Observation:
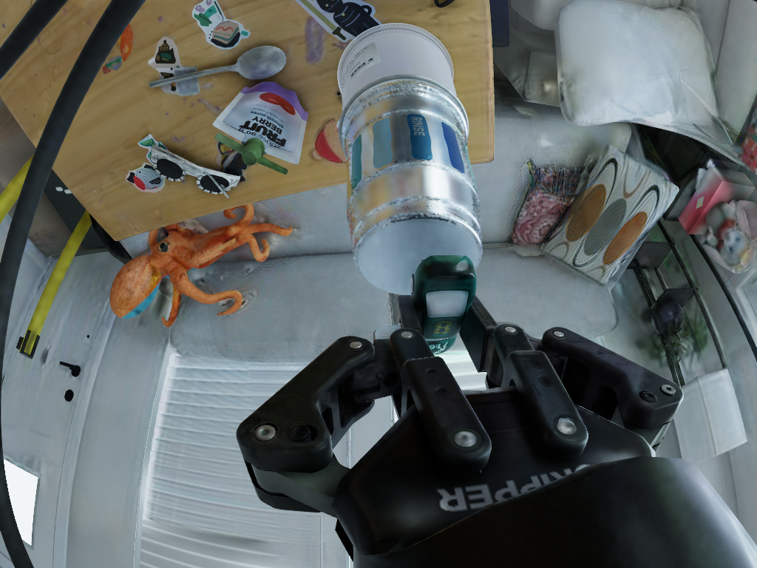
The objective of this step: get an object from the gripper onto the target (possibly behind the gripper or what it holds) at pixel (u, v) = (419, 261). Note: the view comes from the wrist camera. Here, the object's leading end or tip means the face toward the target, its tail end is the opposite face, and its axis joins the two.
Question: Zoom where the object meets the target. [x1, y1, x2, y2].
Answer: [270, 170, 500, 400]
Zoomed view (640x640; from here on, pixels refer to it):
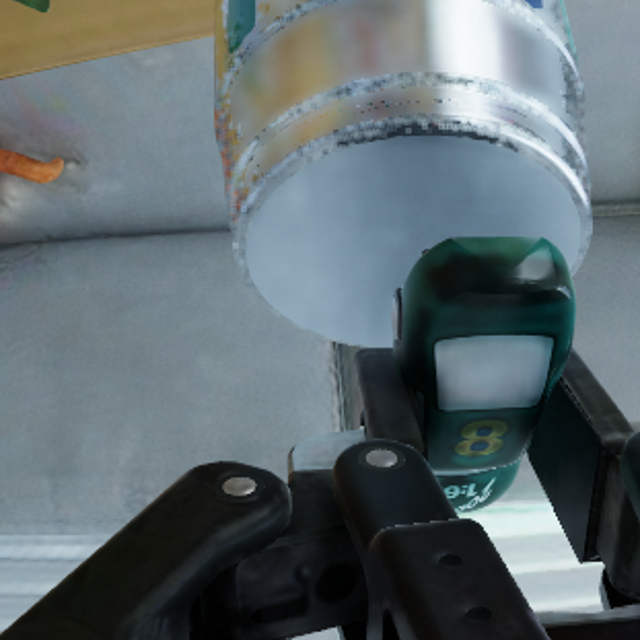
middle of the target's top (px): (415, 254)
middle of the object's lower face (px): (458, 366)
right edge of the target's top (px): (593, 234)
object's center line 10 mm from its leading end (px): (465, 414)
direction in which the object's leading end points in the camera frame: [-0.04, -0.80, 0.59]
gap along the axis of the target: 19.5 mm
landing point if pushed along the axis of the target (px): (447, 277)
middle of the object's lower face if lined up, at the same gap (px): (425, 344)
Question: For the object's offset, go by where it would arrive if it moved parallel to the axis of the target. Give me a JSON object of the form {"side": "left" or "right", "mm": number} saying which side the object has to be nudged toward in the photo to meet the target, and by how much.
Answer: {"side": "left", "mm": 5.3}
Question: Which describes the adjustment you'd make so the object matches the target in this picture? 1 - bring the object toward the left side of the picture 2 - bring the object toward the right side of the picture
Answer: 1
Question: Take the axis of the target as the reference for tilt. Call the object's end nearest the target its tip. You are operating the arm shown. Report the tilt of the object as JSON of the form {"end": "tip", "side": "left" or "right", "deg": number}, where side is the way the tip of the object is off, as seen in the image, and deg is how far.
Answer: {"end": "tip", "side": "left", "deg": 2}
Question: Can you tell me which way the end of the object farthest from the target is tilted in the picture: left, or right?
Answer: Right
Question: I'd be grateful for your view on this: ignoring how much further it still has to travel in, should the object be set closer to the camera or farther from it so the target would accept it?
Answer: closer
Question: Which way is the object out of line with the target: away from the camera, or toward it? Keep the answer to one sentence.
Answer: It is out of line away from the camera.
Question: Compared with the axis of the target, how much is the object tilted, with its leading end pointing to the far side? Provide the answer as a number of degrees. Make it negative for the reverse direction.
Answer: 1
